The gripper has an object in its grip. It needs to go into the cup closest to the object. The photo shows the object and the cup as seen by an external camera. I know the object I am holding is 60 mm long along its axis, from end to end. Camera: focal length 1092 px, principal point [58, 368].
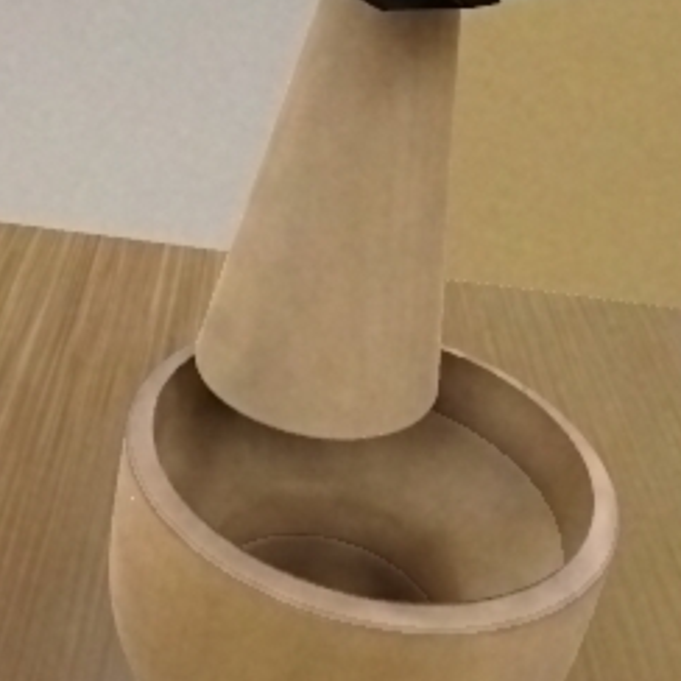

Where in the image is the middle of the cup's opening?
[365, 445]
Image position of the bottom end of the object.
[313, 367]
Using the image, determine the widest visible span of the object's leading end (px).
245 px
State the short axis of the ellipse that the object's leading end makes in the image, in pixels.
131 px
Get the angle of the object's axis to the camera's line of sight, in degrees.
57°
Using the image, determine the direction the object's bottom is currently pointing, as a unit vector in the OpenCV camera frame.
[-0.04, 0.82, 0.57]
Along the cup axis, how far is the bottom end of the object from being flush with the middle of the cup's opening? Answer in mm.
3 mm
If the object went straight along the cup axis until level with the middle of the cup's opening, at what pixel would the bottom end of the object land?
[309, 389]
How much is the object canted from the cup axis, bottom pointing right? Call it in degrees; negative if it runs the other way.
0
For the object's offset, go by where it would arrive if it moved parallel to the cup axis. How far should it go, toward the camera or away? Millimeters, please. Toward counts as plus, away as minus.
+7 mm
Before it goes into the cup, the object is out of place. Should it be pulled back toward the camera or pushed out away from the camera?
Pulled back
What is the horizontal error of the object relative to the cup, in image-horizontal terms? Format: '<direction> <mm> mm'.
left 7 mm
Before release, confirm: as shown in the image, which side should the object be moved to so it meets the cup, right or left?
Right
